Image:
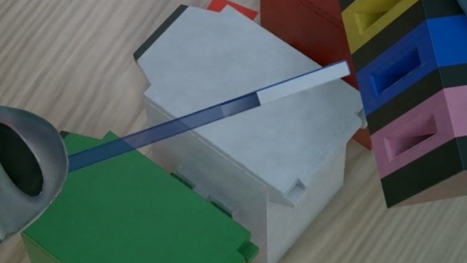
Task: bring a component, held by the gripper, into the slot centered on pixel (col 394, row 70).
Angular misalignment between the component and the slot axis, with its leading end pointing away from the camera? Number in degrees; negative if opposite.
0

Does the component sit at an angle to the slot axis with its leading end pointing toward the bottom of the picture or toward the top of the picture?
up

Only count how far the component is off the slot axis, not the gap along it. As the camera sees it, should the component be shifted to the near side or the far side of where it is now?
the far side

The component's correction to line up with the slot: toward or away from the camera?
Away

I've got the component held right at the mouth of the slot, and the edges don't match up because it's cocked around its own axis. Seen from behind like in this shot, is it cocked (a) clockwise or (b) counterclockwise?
a

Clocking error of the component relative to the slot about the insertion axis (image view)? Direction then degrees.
CW 8 deg

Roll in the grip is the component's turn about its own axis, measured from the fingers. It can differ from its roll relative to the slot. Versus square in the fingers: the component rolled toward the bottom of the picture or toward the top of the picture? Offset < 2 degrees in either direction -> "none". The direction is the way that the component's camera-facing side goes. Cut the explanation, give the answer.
down
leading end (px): (327,74)
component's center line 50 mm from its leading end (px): (123,145)
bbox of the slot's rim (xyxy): [371, 44, 418, 95]
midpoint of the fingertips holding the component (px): (70,152)
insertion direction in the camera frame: [0.95, -0.14, 0.28]
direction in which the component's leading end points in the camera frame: [0.91, -0.31, 0.28]
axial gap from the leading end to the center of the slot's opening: 20.6 mm
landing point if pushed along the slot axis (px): (410,62)
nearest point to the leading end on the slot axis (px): (313,82)
